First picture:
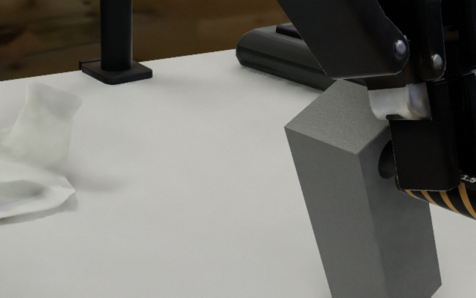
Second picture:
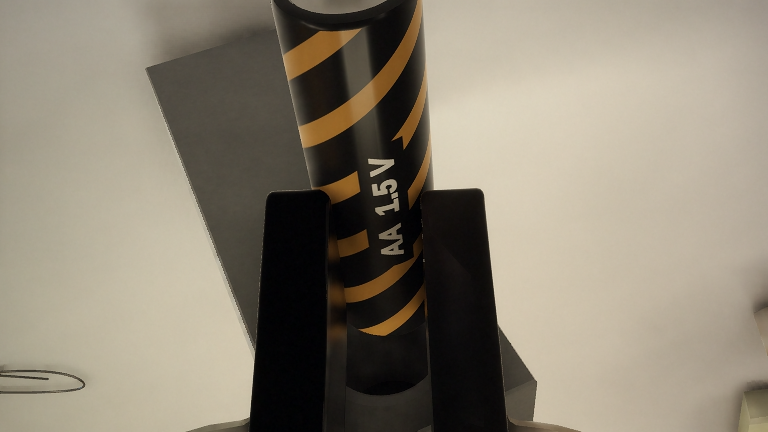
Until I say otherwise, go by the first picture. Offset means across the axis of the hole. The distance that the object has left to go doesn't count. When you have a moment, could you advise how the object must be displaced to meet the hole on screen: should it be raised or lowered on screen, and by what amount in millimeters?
Raised, 3 mm
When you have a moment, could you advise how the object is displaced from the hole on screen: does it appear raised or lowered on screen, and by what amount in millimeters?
Lowered, 3 mm
